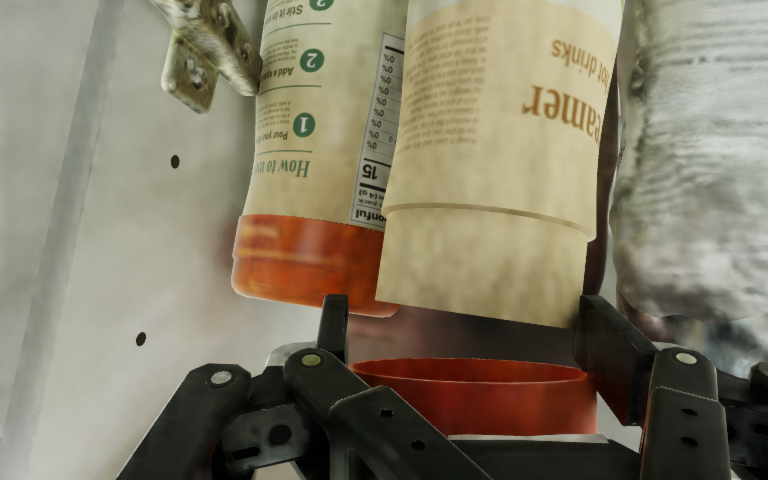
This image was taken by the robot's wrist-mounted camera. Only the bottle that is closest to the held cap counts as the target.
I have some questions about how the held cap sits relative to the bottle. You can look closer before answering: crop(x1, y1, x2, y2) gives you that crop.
crop(298, 10, 768, 480)
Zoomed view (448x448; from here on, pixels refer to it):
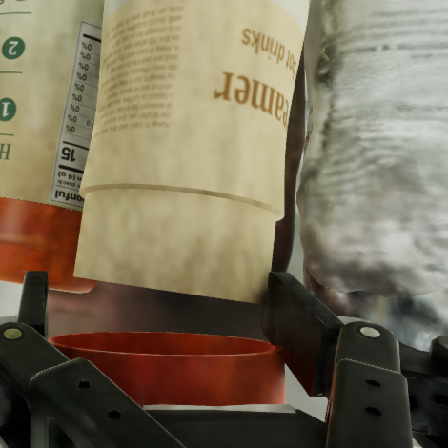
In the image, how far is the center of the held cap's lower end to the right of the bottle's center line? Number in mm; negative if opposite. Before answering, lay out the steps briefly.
Leading end at (160, 340), bottle at (167, 290)
Gap along the axis ≈ 16.2 mm
Pushed straight on, it lands at (166, 290)
Its miss has a component of 1.5 px left
Scale that way ≈ 2.96 px/mm
Offset = 1.5 / 2.96 = 0.5 mm
Final answer: -0.5
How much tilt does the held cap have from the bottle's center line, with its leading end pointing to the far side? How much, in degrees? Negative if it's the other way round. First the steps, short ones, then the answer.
Leading end at (160, 340)
10 mm back along its center line: (160, 372)
If it were straight, that would be at (156, 372)
The difference has a component of 0.0 px to the near side
At about 0.52 px/mm, that's 0.0 / 0.52 = 0.0 mm
Its back end leans asin(0.0 / 10) = 0° that way
Final answer: 0
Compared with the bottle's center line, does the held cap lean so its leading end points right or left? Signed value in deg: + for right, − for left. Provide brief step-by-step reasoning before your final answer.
Leading end at (160, 340)
10 mm back along its center line: (160, 372)
If it were straight, that would be at (156, 372)
The difference has a component of 4.0 px right
At about 3.18 px/mm, that's 4.0 / 3.18 = 1.3 mm
Its back end leans asin(1.3 / 10) = 7° that way, so its leading end points left
Final answer: -7
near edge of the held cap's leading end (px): (158, 355)
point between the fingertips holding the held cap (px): (153, 288)
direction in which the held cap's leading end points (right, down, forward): [0.02, -0.99, 0.14]
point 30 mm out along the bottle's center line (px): (157, 375)
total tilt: 7 deg
